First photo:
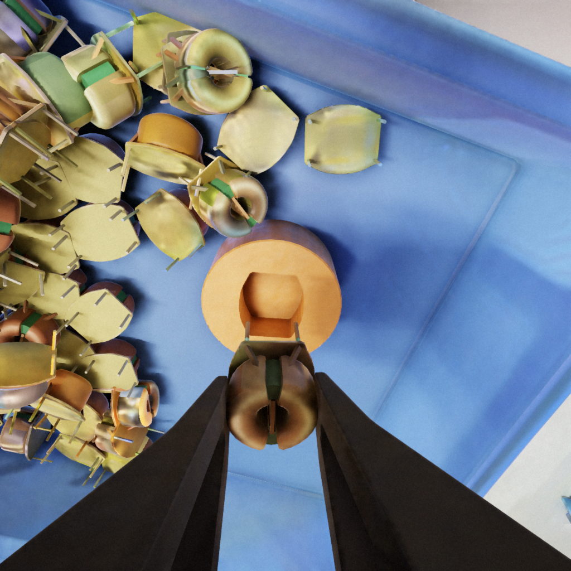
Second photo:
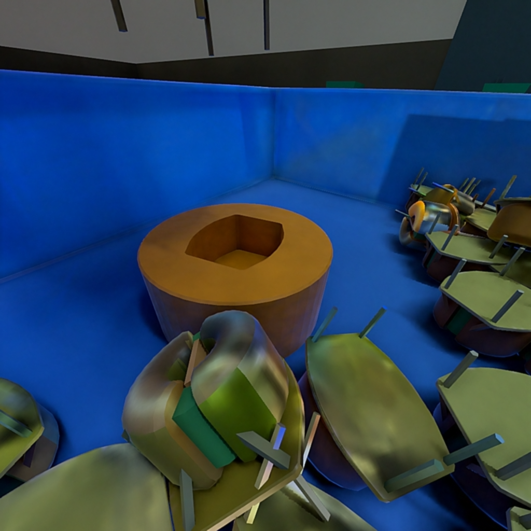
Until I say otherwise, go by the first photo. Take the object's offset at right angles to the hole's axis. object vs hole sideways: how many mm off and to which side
1 mm, right
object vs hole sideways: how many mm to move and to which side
1 mm, left
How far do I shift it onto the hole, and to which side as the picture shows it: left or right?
1 mm to the left
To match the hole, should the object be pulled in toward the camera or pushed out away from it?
Pushed out
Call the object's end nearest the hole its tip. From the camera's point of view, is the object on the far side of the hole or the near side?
The near side
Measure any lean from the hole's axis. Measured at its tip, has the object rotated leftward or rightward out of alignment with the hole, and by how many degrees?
Leftward, 3°
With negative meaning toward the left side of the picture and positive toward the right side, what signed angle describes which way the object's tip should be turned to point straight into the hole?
+3°
